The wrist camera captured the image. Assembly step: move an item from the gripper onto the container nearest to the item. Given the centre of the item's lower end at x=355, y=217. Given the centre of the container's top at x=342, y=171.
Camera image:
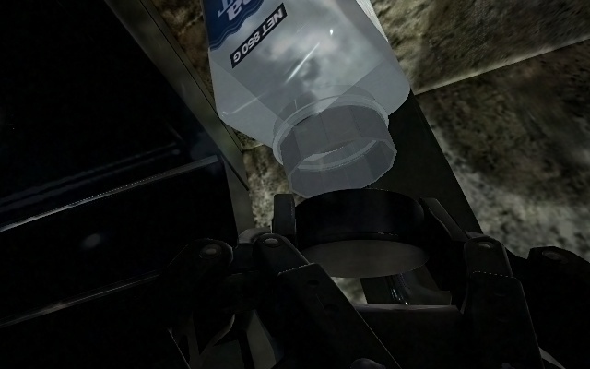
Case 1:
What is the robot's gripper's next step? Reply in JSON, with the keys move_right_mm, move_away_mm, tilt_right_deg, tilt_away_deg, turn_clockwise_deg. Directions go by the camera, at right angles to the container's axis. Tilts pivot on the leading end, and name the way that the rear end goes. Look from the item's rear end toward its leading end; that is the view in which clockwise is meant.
{"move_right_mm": 0.8, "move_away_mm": -3.0, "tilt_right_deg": 14, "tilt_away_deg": 2, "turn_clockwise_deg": 0}
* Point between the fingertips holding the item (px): x=351, y=212
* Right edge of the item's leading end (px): x=424, y=211
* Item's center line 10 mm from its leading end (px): x=356, y=240
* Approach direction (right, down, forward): [-0.22, -0.85, 0.47]
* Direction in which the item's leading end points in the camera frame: [0.02, -0.89, 0.46]
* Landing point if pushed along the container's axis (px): x=341, y=175
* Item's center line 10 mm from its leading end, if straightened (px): x=363, y=239
